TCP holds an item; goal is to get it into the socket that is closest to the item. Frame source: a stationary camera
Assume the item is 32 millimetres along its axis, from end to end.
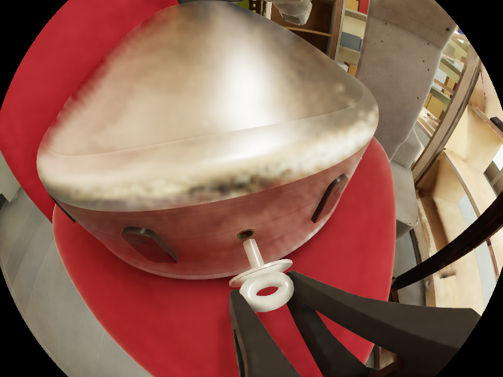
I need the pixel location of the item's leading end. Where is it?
(248, 241)
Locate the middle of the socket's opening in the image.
(245, 234)
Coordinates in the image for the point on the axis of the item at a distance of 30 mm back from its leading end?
(273, 305)
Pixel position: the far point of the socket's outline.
(246, 237)
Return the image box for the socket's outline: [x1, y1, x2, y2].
[238, 230, 252, 238]
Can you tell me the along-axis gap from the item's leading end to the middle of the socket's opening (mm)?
1 mm
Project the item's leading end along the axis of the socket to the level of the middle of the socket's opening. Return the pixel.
(247, 238)
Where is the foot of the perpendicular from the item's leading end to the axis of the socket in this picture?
(247, 237)
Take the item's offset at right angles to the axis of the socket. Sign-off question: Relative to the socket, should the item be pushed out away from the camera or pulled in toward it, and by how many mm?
In toward the camera, 5 mm
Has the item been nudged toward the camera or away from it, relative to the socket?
Away from it
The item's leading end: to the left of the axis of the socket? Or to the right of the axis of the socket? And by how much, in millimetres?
0 mm
